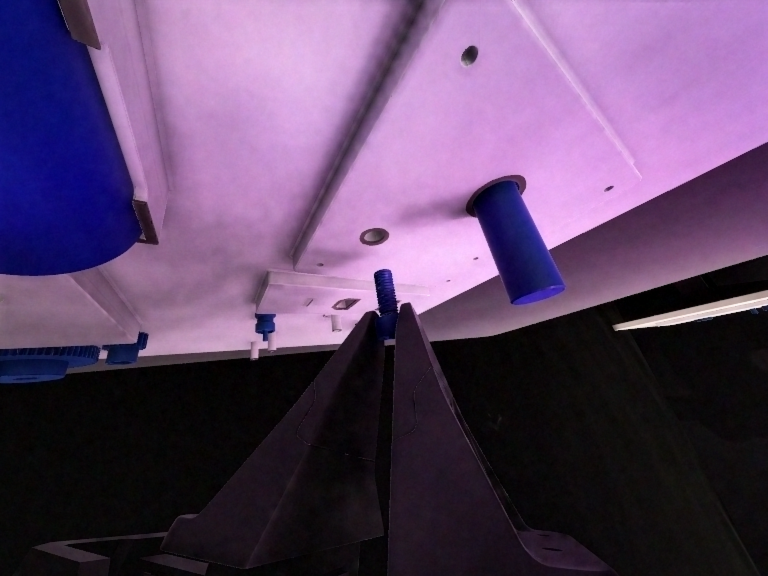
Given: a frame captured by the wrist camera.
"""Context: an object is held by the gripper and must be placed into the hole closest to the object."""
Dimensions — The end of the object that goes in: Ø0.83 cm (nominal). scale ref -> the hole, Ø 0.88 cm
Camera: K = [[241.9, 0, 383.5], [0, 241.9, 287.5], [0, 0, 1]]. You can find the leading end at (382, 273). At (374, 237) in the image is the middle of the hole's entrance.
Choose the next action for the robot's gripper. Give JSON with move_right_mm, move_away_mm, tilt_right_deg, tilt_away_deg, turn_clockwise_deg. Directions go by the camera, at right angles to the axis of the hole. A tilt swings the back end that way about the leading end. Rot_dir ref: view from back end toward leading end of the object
{"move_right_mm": -0.6, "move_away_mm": -9.4, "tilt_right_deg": 1, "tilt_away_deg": -1, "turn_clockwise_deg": 0}
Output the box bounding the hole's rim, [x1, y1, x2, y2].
[364, 230, 384, 243]
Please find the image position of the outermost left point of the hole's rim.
(364, 239)
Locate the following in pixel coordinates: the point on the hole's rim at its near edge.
(373, 231)
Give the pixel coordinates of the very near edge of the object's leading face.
(381, 269)
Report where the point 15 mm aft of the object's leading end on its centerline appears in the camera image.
(388, 305)
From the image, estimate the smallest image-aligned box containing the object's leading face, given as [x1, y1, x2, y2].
[373, 268, 391, 276]
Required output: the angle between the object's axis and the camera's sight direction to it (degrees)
66
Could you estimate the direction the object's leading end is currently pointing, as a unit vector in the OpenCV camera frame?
[-0.16, -0.93, 0.34]
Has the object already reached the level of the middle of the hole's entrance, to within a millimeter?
No
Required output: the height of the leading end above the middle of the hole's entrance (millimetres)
12.7
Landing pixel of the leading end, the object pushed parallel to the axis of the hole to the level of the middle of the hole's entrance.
(378, 248)
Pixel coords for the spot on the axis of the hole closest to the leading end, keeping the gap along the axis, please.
(379, 263)
